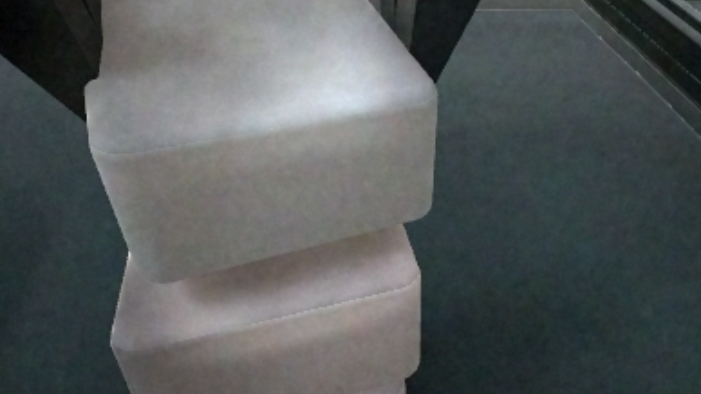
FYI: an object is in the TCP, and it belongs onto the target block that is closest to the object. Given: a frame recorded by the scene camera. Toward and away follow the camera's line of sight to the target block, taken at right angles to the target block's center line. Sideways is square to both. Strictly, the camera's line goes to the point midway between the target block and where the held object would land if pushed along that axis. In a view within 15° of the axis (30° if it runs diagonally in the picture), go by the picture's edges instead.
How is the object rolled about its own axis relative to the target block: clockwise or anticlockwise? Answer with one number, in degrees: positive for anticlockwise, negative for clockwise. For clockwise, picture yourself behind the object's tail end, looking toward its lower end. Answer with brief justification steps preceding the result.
Across its lower end, its midline runs from (126, 193) to (391, 137)
Matched to the target block, that would run from (126, 184) to (395, 145)
So it's rolled about 6° anticlockwise
So: 6
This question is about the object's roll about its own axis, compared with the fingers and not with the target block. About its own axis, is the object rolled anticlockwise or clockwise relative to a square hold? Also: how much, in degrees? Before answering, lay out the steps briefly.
Across its lower end, its midline runs from (126, 193) to (391, 137)
Square in the fingers, that would run from (126, 184) to (395, 145)
So it's rolled about 6° anticlockwise
So: anticlockwise, 6 deg
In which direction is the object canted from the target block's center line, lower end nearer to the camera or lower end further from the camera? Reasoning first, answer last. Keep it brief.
If it were straight, the object would be seen about 57° from end-on
It's seen about 51° from end-on
Its tail end leans 57 - 51 = 6° nearer to the camera, so its lower end points further from the camera
So: further
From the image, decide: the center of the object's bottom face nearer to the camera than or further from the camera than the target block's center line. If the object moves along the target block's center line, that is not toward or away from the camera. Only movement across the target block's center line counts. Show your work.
Lower end at (269, 163), target block at (268, 225)
Gap along the axis ≈ 7.9 mm
Pushed straight on, it lands at (275, 203)
Its miss has a component of 20.3 px further from the camera
Scale that way ≈ 3.78 px/mm
Offset = 20.3 / 3.78 = 5.4 mm
So: further
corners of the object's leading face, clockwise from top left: (114, 115), (353, 75), (439, 216), (141, 297)
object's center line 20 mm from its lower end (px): (250, 49)
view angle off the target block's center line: 52 deg
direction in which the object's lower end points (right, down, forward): [-0.10, 0.74, 0.66]
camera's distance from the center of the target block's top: 10.8 cm
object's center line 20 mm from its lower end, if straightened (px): (250, 42)
